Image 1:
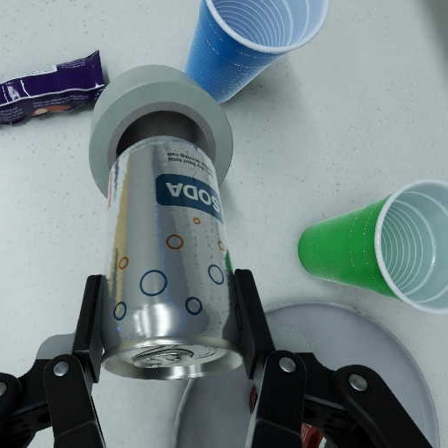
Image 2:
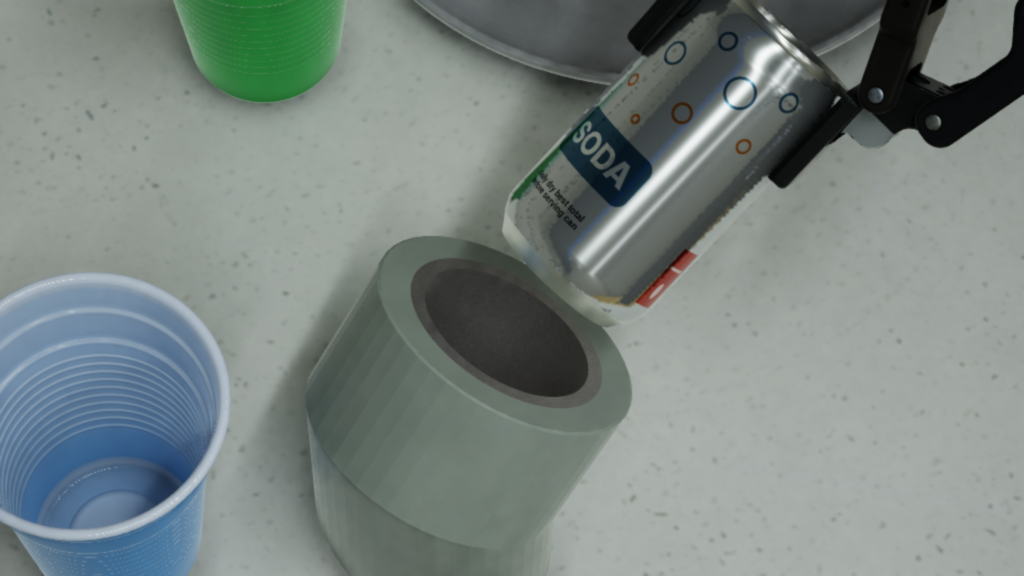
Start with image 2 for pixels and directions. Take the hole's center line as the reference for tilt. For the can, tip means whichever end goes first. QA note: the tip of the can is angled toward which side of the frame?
Left
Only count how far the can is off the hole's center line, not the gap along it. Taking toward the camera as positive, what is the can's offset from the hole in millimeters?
8.1 mm
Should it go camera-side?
No.
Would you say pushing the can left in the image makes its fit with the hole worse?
No
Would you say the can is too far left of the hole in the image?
No
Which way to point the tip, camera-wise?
Away from the camera.
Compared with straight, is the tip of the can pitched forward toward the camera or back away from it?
The tip is pitched forward toward the camera.
